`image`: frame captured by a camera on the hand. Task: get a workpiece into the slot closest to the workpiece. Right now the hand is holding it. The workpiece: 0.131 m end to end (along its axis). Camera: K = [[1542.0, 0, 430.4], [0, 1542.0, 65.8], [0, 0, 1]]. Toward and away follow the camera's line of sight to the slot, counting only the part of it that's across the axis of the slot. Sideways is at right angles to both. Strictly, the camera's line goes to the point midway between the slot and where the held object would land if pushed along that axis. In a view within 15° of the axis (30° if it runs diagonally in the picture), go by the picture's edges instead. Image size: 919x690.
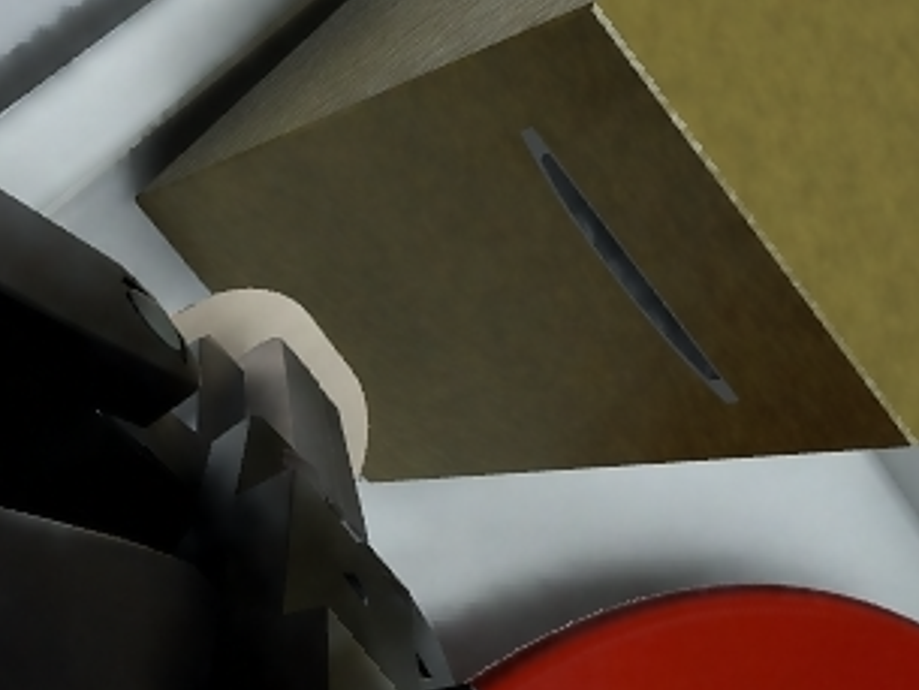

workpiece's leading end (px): (328, 343)
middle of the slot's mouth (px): (625, 270)
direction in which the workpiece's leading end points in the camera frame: [0.63, -0.57, 0.53]
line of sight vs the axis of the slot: 55°
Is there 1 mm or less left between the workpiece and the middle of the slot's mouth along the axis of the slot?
no
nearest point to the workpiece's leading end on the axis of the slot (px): (532, 395)
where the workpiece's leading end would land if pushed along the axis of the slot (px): (424, 233)
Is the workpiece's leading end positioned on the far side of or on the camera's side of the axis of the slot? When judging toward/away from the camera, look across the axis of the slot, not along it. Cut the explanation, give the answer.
far side
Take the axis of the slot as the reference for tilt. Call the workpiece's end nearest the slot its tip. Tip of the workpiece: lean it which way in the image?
Left
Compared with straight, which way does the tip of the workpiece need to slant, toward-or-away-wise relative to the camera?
Away from the camera
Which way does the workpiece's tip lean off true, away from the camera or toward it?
Toward
